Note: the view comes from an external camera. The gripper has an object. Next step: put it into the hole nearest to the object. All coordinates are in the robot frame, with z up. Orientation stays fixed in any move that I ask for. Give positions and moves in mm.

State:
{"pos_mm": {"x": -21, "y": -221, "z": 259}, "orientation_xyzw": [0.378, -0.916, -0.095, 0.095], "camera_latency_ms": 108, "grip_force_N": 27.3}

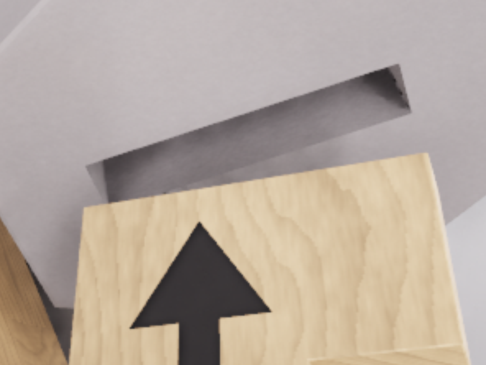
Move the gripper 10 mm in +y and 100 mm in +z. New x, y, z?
{"x": -21, "y": -211, "z": 359}
